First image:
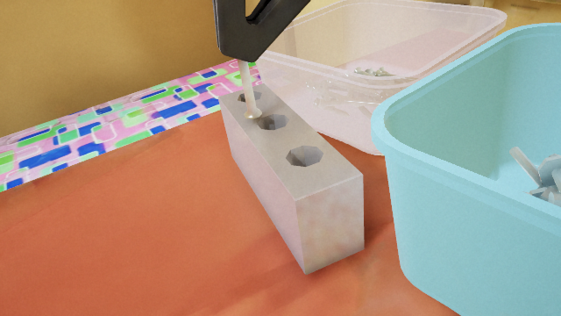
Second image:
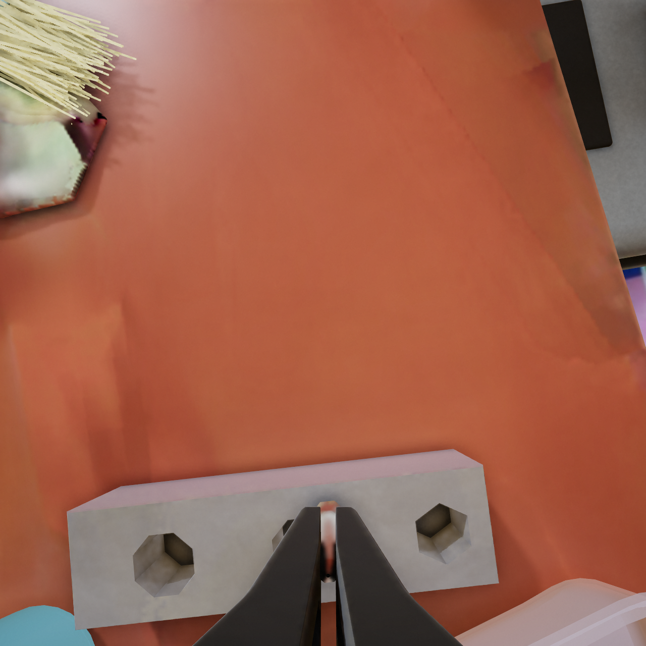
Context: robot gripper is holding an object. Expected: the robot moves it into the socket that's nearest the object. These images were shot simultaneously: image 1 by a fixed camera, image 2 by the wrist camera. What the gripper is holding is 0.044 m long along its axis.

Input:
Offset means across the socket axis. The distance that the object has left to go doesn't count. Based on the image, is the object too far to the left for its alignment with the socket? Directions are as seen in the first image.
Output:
Yes
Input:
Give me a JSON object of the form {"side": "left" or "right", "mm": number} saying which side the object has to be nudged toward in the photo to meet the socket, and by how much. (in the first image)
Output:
{"side": "right", "mm": 8.1}
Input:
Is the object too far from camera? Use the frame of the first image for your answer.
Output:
Yes
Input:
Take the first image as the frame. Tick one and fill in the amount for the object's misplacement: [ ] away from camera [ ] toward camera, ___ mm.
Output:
Away from camera, 4.4 mm
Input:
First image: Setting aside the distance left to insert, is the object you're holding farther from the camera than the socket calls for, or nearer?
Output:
Farther
